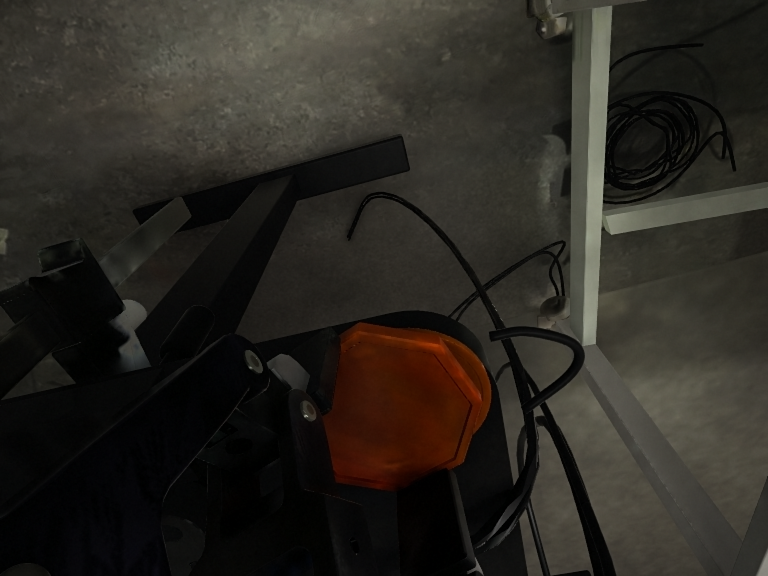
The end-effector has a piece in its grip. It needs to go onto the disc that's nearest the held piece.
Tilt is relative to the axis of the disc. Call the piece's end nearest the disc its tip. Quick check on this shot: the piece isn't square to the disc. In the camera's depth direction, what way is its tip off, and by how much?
Away from the camera, 7°

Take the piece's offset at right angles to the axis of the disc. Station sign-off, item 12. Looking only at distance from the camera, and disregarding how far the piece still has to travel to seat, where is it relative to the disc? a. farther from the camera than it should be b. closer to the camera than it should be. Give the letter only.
b

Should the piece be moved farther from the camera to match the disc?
Yes
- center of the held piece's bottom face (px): (382, 406)
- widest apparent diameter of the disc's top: 177 px
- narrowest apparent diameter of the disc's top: 127 px
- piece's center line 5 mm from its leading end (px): (382, 416)
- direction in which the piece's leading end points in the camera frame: [0.03, -0.39, 0.92]
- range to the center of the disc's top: 16.7 cm
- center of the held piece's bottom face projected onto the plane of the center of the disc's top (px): (382, 389)
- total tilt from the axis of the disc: 8°
